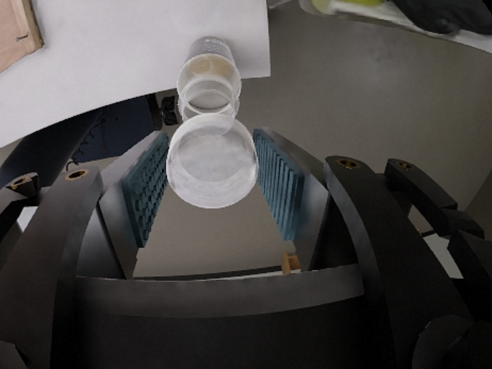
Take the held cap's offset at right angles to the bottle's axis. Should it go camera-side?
Yes.

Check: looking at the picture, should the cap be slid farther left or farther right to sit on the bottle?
Farther left

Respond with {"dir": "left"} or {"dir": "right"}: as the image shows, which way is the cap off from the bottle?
{"dir": "right"}

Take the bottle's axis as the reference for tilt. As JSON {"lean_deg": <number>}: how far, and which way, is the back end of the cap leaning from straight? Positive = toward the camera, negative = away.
{"lean_deg": 12}

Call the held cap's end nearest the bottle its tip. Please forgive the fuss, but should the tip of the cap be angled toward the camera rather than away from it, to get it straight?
Yes
